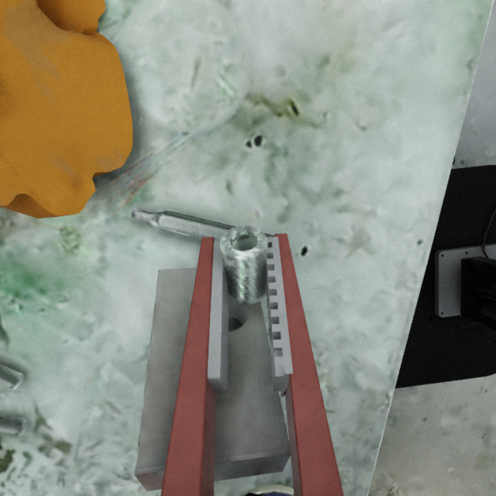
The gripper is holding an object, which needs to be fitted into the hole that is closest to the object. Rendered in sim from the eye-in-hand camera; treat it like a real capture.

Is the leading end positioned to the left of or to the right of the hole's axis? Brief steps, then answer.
Leading end at [247, 289], hole at [223, 312]
Gap along the axis ≈ 12.6 mm
Pushed straight in, it lands at [245, 311]
Its miss has a component of 22.1 px to the right
Scale that way ≈ 2.68 px/mm
Offset = 22.1 / 2.68 = 8.2 mm
Answer: Right
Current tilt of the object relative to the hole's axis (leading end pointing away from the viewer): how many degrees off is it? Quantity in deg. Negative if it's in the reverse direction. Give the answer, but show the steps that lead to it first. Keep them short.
If it were straight, the object would be seen about 40° from end-on
It's seen about 33° from end-on
Its back end leans 40 - 33 = 7° toward the viewer, so its leading end points away from the viewer
Answer: 7
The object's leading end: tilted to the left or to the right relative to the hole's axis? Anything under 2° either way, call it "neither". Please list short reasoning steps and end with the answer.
Leading end at [247, 289]
20 mm back along its center line: [244, 252]
If it were straight, that would be at [251, 246]
The difference has a component of 6.6 px to the left
At about 3.31 px/mm, that's 6.6 / 3.31 = 2.0 mm
Its back end leans asin(2.0 / 20) = 6° that way, so its leading end points to the right
Answer: Right
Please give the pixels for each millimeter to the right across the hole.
2.7
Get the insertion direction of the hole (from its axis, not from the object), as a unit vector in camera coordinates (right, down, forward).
[-0.05, 0.74, 0.67]
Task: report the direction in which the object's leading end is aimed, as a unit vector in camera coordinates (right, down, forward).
[0.05, 0.66, 0.75]
